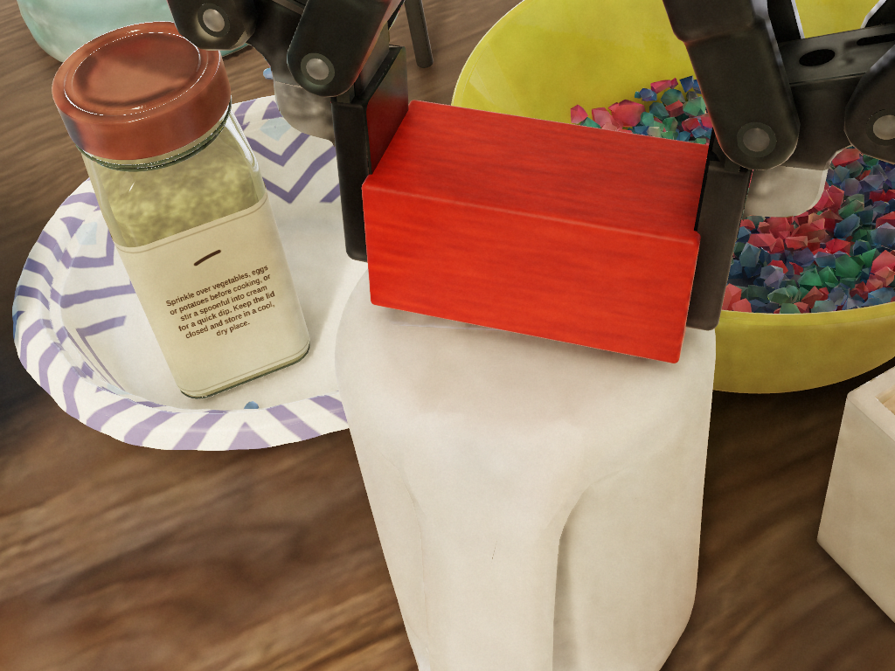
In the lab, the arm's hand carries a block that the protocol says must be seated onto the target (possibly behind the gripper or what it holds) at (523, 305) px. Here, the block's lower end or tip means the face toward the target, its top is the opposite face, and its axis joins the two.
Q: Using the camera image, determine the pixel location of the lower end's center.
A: (537, 285)

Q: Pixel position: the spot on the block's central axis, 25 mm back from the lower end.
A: (542, 183)

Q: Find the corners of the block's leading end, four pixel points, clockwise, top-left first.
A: (415, 215), (701, 265), (677, 366), (368, 306)

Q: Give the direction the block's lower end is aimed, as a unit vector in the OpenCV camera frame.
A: [0.02, 0.72, 0.69]

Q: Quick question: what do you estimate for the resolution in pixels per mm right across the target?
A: 5.0

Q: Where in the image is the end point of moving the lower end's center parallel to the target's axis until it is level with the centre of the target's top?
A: (538, 302)

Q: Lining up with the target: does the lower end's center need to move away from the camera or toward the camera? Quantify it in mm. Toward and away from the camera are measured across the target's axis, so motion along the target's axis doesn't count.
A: 0 mm

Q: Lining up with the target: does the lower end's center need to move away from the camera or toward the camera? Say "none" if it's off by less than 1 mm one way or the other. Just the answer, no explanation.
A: none

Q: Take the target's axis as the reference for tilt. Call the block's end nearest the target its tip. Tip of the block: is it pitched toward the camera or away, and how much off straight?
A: Toward, 4°

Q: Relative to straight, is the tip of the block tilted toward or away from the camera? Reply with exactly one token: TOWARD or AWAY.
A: TOWARD

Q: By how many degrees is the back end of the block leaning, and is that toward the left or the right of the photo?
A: 6°, toward the right.

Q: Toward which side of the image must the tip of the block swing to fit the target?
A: Right

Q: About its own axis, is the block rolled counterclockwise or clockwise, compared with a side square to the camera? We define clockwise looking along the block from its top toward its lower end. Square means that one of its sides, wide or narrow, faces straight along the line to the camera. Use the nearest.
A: Clockwise
